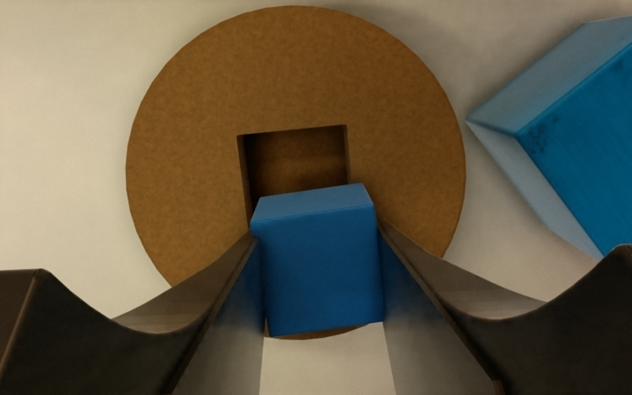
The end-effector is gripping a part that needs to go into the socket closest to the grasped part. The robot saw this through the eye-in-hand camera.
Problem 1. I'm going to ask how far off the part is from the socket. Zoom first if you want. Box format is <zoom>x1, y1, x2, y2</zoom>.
<zoom>130, 5, 520, 395</zoom>
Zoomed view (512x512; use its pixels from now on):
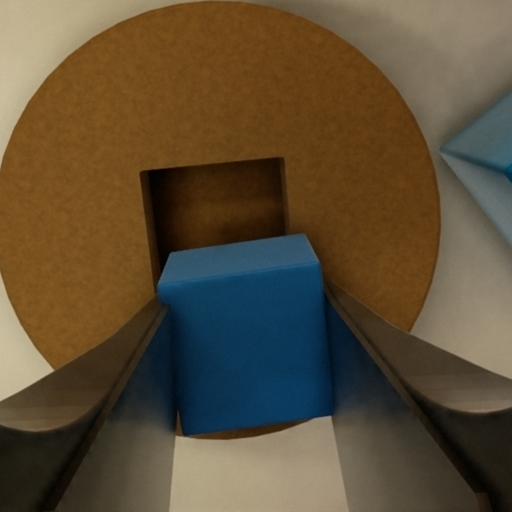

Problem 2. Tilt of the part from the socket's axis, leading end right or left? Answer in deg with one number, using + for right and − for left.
0.7

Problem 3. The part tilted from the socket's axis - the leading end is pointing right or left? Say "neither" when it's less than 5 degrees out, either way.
neither
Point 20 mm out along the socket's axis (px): [218, 256]
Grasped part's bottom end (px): [247, 308]

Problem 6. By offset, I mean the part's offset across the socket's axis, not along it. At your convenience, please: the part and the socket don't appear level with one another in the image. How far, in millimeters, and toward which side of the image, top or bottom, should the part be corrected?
Toward the top, 16.1 mm

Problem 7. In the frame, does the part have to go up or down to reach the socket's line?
It has to go up in the frame.
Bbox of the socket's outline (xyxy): [138, 156, 295, 310]
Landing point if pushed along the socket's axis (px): [246, 307]
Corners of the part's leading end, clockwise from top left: [169, 252], [305, 232], [322, 362], [191, 380]

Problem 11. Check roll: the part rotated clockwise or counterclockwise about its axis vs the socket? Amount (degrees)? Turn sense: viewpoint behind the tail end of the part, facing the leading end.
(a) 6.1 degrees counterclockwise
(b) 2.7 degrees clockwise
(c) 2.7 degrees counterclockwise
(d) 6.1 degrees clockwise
c

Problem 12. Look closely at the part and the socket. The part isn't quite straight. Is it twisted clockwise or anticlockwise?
anticlockwise

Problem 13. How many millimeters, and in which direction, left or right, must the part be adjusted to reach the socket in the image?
5.9 mm, left

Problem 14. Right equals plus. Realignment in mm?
-5.9 mm
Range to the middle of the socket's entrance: 16.1 cm
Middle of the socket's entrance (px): [219, 235]

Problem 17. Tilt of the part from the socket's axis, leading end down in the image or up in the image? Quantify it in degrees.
Down, 0.9 degrees

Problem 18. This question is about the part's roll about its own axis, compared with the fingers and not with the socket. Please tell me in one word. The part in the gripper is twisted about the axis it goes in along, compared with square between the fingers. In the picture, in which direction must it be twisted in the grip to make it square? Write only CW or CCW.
CW
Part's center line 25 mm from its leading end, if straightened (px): [251, 347]

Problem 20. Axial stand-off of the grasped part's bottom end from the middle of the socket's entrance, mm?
Unclear from nearly end-on: about 0 to 10 mm. A side view would settle it.
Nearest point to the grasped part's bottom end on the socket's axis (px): [219, 235]
